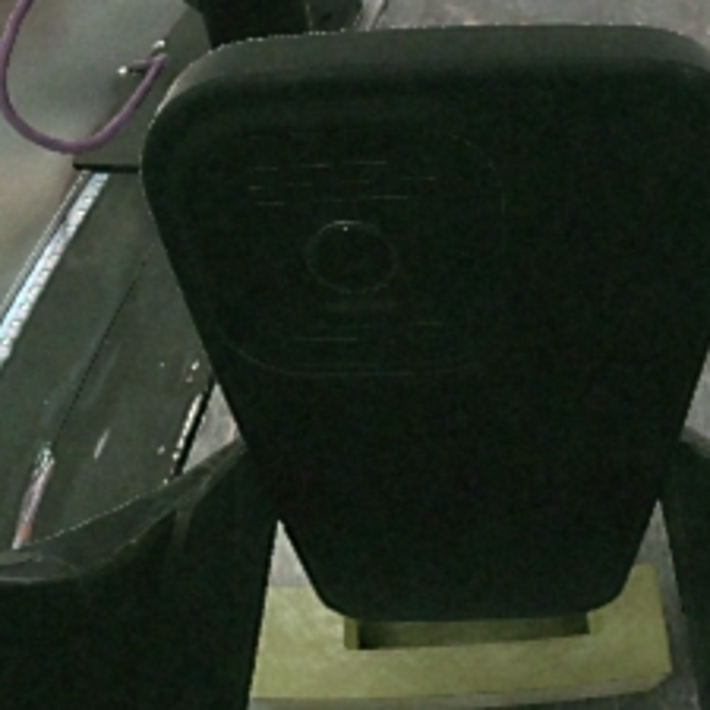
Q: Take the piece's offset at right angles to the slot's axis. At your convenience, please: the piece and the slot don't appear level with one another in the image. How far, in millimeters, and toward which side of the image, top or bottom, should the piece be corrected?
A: Toward the top, 2.8 mm

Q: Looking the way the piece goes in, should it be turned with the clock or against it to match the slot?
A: Against it

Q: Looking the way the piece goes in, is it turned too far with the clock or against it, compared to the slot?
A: With it

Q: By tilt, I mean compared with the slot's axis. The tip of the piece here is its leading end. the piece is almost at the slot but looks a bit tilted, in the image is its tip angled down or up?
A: its tip is angled down.

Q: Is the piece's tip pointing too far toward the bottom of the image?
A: Yes
